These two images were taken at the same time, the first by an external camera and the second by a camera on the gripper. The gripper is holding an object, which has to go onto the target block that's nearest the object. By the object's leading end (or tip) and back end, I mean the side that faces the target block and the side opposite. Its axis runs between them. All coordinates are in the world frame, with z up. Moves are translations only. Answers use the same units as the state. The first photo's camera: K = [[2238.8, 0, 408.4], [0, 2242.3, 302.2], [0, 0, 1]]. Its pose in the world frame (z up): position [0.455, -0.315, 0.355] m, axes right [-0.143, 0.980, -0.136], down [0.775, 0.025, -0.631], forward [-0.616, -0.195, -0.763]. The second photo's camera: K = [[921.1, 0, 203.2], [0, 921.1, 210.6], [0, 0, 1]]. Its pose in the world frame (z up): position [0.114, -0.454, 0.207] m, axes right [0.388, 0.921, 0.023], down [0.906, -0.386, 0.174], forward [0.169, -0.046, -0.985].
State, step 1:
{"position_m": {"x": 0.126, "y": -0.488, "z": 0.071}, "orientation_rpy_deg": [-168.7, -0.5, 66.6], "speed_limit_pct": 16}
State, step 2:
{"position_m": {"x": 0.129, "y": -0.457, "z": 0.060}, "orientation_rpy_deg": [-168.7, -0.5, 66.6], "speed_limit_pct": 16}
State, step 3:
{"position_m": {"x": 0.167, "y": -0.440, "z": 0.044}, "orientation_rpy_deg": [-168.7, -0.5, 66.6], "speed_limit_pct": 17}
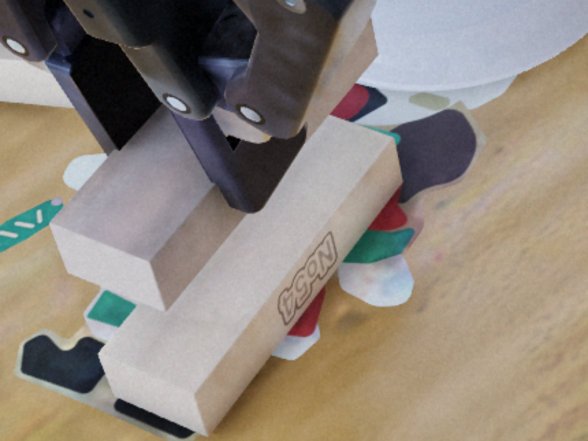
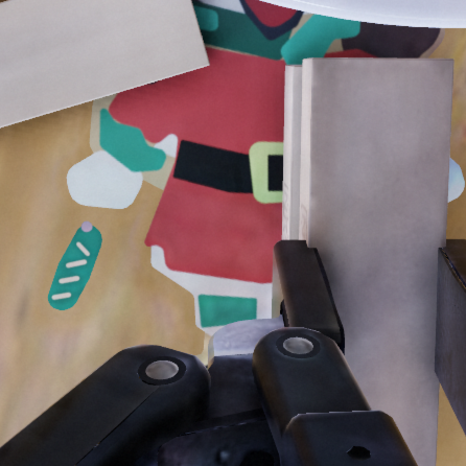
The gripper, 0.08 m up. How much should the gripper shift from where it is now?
{"x": 0.000, "y": 0.000, "z": 0.080}

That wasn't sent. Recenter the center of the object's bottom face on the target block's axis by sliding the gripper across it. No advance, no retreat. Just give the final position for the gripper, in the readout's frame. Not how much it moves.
{"x": 0.169, "y": -0.440, "z": 0.044}

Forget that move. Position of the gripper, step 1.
{"x": 0.126, "y": -0.488, "z": 0.071}

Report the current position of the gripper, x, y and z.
{"x": 0.167, "y": -0.440, "z": 0.044}
